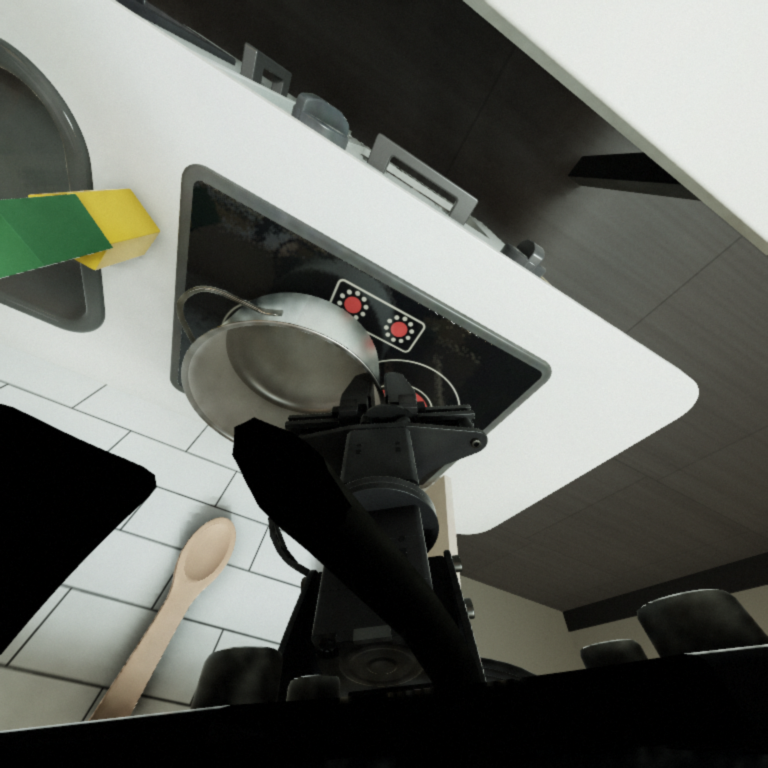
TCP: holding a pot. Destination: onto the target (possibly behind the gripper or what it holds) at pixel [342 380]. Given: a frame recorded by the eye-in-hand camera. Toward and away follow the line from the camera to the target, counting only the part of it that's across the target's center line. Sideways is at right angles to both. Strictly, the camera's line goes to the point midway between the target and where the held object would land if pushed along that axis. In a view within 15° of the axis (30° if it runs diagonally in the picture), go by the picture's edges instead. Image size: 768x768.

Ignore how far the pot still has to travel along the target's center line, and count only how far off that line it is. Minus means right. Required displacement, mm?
-32.9 mm

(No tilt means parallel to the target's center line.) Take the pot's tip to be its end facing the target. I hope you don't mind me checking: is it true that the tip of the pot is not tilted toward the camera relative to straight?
No

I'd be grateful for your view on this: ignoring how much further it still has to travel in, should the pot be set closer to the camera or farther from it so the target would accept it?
farther

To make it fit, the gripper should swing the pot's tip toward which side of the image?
Right
